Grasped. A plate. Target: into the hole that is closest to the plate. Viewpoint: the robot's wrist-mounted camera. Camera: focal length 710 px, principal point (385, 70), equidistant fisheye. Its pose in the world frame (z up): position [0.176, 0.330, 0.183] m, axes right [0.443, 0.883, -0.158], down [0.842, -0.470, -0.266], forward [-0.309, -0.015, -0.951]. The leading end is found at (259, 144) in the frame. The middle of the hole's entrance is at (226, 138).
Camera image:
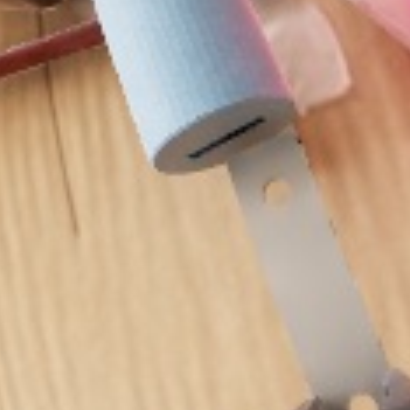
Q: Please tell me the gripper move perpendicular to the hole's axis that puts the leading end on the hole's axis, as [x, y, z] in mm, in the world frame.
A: [0.0, -5.1, 3.3]
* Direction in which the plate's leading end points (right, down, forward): [-0.38, -0.85, 0.36]
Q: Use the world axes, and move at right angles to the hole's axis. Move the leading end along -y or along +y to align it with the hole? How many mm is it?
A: -y, 5.1 mm
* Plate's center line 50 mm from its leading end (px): (349, 375)
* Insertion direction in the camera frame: [-0.44, -0.84, 0.31]
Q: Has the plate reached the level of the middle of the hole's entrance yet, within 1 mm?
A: No
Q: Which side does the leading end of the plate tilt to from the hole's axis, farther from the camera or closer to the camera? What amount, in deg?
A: Farther, 2°
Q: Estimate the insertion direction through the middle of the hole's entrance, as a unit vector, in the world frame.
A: [-1.00, 0.00, 0.00]
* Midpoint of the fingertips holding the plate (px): (358, 394)
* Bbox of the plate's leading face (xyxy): [224, 128, 294, 160]
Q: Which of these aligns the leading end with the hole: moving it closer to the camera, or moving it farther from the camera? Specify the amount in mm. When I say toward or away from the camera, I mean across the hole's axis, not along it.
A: Unclear from this view: probably between 8.0 mm closer and 2.0 mm farther. A closer look or another angle would help.
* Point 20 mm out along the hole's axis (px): (265, 227)
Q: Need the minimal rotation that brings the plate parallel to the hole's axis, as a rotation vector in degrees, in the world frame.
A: [0, 3, 3]
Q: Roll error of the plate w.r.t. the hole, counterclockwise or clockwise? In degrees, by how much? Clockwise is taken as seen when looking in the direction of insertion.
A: Clockwise, 3°
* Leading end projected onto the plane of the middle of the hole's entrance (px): (252, 130)
